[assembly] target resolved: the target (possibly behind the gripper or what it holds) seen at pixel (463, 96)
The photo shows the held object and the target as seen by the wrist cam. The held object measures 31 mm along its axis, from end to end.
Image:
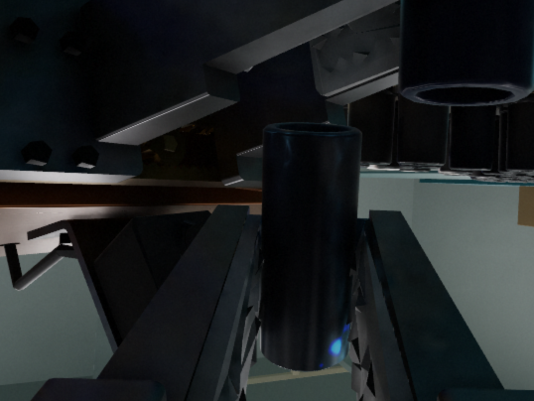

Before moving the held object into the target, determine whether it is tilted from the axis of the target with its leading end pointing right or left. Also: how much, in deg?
right, 2 degrees
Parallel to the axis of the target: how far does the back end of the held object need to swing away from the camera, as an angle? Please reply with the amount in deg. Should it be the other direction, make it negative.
-12
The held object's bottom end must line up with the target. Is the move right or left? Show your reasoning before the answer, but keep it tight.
Leading end at (313, 127), target at (463, 96)
Gap along the axis ≈ 6.8 mm
Pushed straight in, it lands at (315, 73)
Its miss has a component of 147.8 px left
Scale that way ≈ 7.36 px/mm
Offset = 147.8 / 7.36 = 20.1 mm
Answer: right
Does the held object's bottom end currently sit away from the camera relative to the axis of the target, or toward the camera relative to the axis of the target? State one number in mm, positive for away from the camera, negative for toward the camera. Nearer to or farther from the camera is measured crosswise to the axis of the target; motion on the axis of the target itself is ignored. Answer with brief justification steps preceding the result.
Leading end at (313, 127), target at (463, 96)
Gap along the axis ≈ 6.8 mm
Pushed straight in, it lands at (315, 73)
Its miss has a component of 20.2 px toward the camera
Scale that way ≈ 1.47 px/mm
Offset = 20.2 / 1.47 = 13.7 mm
Answer: -13.7
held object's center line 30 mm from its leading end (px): (304, 341)
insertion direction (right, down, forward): [0.05, -1.00, -0.02]
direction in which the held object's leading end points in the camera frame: [0.04, -0.97, -0.23]
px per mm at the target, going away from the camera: 1.6
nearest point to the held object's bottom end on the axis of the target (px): (460, 142)
